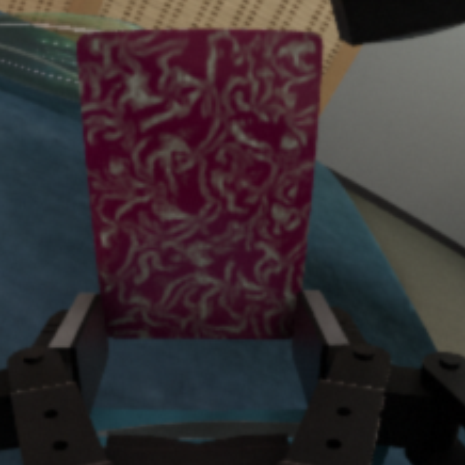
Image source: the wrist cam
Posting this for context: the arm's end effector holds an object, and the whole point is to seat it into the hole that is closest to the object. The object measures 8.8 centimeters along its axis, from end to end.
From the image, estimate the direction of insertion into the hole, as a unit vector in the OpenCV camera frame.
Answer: [0.01, 0.86, 0.51]
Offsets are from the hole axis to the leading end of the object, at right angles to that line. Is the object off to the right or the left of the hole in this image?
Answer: The left
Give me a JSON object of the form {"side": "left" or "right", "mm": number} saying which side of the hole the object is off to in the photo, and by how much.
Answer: {"side": "left", "mm": 7}
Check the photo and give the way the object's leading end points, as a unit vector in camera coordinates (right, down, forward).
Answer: [0.01, 0.86, 0.50]
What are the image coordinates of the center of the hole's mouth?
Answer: (225, 429)
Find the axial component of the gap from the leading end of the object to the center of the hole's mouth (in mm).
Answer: 6 mm
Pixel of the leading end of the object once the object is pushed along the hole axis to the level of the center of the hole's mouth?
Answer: (200, 355)
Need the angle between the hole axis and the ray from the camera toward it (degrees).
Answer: 41°
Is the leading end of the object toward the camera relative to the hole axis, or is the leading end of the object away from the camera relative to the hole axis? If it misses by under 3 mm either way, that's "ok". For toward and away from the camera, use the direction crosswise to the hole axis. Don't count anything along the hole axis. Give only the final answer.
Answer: away
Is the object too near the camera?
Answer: No
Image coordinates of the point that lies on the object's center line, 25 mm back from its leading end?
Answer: (200, 267)
